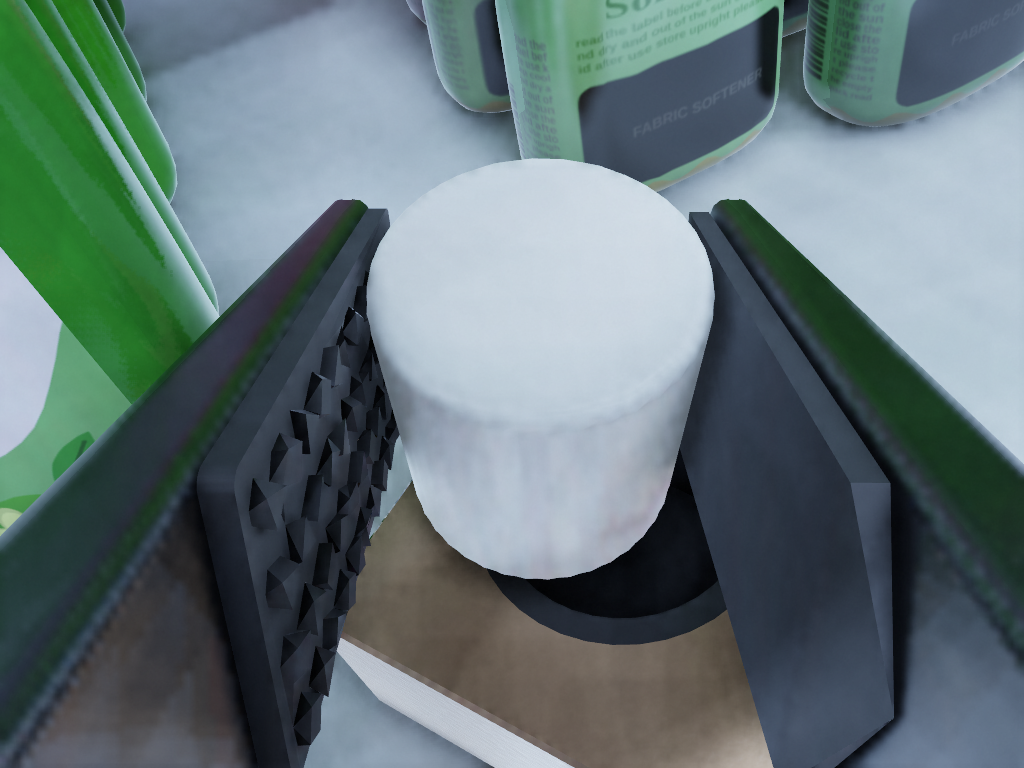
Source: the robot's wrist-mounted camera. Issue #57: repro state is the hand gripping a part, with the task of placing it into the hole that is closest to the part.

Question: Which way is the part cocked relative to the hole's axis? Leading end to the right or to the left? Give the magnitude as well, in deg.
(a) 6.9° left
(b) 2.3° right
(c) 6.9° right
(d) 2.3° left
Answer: a
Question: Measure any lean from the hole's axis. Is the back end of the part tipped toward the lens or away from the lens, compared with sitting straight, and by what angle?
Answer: Toward the lens, 8.0°
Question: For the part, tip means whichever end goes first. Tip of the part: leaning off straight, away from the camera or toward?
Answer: Away
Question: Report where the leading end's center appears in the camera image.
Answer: (541,458)
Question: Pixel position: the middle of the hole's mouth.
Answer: (619,499)
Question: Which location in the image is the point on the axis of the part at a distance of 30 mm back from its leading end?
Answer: (539,300)
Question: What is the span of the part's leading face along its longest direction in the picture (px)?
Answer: 256 px
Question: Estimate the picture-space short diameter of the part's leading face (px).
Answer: 227 px
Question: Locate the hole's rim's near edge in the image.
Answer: (646,616)
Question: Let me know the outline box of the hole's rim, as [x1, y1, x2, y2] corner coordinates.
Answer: [497, 401, 749, 617]
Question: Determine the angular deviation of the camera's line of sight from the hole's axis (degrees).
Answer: 31.8°
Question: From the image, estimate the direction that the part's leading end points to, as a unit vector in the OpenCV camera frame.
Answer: [0.04, 0.55, 0.84]
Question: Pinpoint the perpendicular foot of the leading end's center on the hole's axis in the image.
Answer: (613,449)
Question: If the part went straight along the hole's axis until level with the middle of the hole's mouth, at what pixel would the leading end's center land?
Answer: (553,506)
